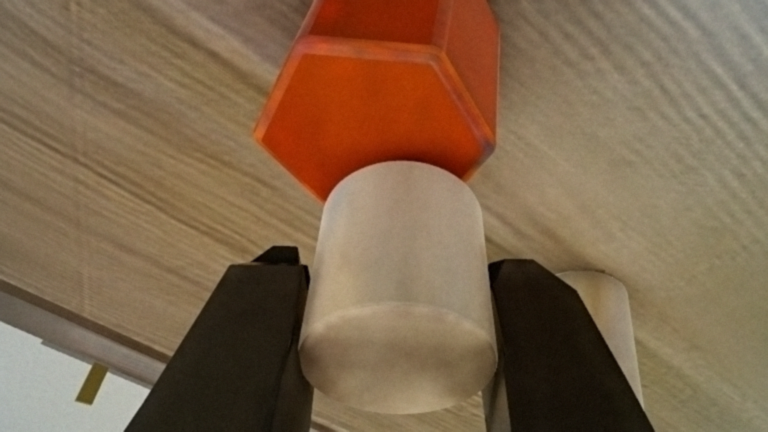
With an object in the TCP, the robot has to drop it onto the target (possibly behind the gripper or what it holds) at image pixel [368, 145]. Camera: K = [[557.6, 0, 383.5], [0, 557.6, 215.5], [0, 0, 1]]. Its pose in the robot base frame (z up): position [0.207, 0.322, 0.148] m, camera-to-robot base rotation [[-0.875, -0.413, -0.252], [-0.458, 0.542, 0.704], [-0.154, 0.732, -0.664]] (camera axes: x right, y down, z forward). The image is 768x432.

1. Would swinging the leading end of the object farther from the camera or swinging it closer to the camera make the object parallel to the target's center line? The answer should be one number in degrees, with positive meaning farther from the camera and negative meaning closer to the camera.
-5
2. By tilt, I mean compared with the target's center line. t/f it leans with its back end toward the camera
true
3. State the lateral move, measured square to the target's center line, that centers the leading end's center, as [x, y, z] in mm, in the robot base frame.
[12.2, -8.9, 0.0]
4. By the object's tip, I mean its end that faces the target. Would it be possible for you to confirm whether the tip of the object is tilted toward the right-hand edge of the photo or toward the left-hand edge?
It is tilted toward the left-hand edge.
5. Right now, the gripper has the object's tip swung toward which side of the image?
Left
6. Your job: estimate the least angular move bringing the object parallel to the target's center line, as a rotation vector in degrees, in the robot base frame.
[-7, 4, 0]
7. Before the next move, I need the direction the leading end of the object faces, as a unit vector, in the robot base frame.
[0.07, 0.12, -0.99]
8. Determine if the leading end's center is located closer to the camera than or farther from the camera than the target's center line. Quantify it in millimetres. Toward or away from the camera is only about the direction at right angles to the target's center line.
12 mm farther
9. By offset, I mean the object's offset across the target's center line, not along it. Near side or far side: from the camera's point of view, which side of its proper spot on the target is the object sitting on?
Far side
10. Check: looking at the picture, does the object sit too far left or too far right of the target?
Too far right
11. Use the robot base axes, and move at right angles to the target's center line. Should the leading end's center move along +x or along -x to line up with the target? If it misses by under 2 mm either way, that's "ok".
+x
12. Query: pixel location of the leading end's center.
x=401, y=221
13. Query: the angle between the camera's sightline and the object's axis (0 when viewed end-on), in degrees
44
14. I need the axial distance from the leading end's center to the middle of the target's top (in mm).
5
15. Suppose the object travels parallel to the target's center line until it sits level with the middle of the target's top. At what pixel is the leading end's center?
x=405, y=203
